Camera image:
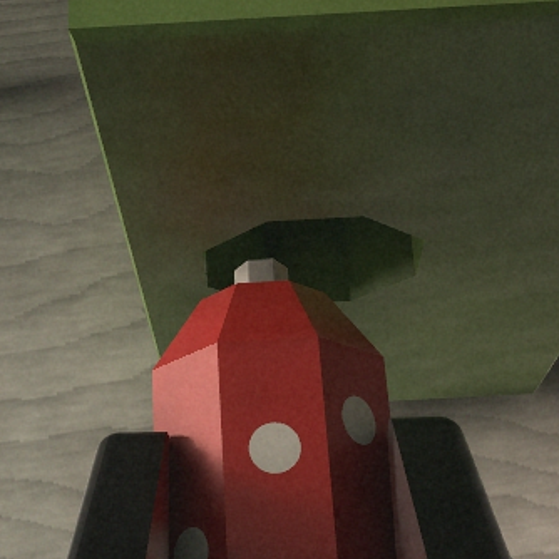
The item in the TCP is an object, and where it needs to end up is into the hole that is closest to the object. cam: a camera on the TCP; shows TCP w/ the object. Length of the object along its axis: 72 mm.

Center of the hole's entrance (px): [312, 264]
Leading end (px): [260, 268]
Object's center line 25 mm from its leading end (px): [276, 511]
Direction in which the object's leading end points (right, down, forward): [-0.05, -0.90, 0.44]
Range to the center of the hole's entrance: 13.0 cm
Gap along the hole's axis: 1 mm
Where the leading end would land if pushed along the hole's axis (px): [259, 255]
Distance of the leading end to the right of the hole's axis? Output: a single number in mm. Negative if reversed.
-5
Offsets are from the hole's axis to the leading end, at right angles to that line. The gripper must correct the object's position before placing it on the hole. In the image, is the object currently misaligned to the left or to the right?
To the left
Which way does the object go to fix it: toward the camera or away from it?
Away from the camera, 3 mm.
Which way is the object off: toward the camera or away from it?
Toward the camera, 3 mm.
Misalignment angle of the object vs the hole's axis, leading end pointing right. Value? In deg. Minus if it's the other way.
0
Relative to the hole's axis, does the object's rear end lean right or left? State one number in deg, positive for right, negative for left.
0
